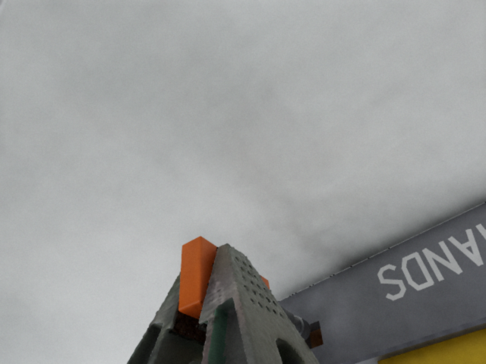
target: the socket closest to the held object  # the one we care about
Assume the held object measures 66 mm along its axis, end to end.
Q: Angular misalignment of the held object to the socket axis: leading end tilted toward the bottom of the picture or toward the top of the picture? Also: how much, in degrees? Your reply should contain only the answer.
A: Up, 0.6 degrees
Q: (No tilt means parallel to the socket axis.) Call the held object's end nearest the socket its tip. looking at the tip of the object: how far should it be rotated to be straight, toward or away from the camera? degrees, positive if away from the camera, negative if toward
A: -13.0°
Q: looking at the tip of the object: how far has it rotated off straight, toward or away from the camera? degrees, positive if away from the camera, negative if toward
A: +13.0°
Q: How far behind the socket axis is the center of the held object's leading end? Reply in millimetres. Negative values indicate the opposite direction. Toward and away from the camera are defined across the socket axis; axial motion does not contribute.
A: -0.4
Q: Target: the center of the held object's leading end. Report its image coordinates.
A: (301, 330)
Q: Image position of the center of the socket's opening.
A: (311, 335)
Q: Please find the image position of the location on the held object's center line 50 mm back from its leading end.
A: (225, 289)
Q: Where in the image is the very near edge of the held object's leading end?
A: (310, 335)
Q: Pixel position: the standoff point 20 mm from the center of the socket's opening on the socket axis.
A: (279, 317)
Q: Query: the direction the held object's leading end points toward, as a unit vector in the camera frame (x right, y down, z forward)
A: [0.57, 0.54, 0.62]
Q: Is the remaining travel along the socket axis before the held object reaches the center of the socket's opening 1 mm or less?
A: No
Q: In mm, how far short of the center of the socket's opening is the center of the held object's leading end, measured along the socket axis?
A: 6.9 mm
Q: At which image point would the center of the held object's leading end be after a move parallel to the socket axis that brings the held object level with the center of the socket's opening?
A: (312, 336)
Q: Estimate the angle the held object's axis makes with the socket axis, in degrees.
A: 13.0 degrees
